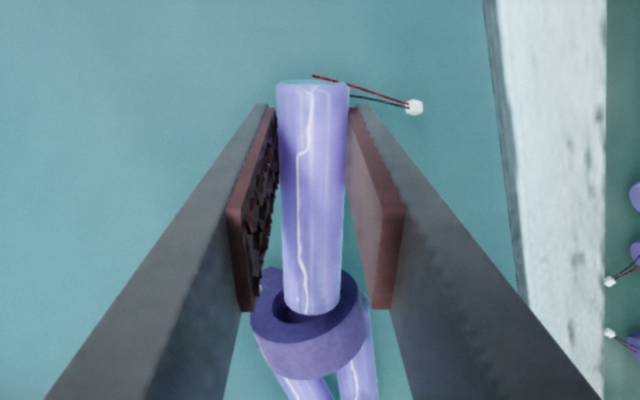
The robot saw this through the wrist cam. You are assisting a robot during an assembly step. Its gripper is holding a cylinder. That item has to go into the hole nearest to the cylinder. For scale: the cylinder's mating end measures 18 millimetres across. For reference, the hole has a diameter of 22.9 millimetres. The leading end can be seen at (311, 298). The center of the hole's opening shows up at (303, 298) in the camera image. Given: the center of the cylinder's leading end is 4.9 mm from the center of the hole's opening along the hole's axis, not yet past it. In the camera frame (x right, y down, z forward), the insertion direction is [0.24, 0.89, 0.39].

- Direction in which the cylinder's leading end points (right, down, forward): [-0.02, 0.92, 0.40]
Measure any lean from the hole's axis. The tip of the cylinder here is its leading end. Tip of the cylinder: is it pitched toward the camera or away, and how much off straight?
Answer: Away, 4°
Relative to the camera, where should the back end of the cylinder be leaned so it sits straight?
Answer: Away from the camera
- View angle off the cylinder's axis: 50 degrees
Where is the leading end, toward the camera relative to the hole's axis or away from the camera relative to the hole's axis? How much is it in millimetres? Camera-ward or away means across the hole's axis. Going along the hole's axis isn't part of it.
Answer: Toward, 7.5 mm
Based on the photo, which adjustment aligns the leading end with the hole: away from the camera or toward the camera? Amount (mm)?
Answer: Away, 7.5 mm
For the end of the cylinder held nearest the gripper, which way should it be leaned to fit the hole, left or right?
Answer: left
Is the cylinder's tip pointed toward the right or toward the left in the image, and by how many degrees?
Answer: Toward the left, 14°
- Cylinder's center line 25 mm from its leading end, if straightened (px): (290, 233)
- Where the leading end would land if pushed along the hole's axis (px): (315, 309)
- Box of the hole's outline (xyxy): [271, 277, 334, 323]
